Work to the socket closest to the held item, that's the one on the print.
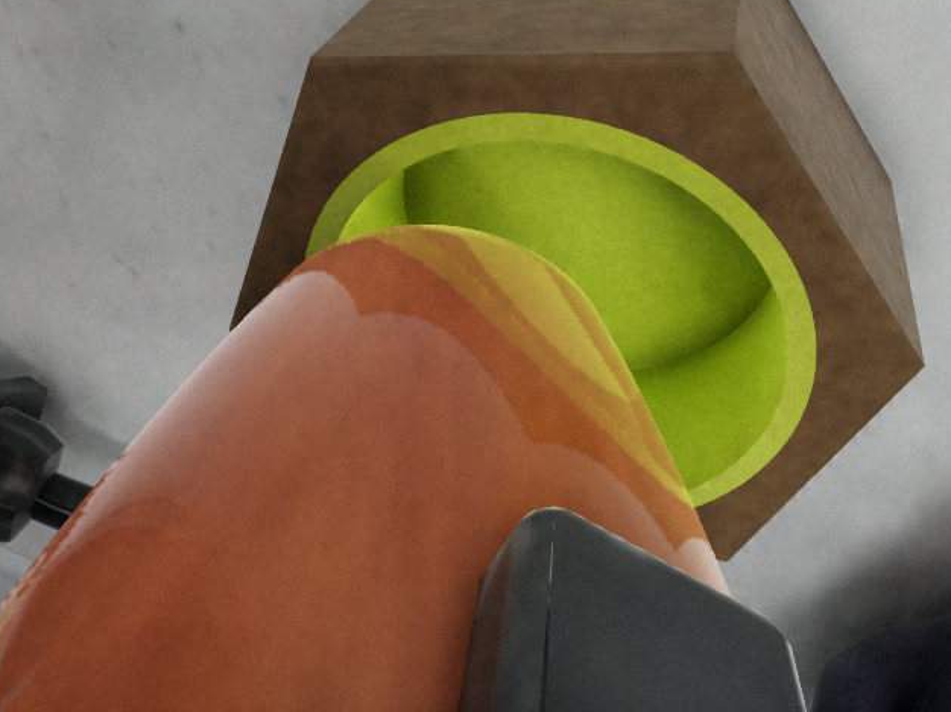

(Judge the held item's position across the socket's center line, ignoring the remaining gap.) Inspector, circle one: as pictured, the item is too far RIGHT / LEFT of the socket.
Left
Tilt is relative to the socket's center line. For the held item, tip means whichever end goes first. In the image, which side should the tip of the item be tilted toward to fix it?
Right
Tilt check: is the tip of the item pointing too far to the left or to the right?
left
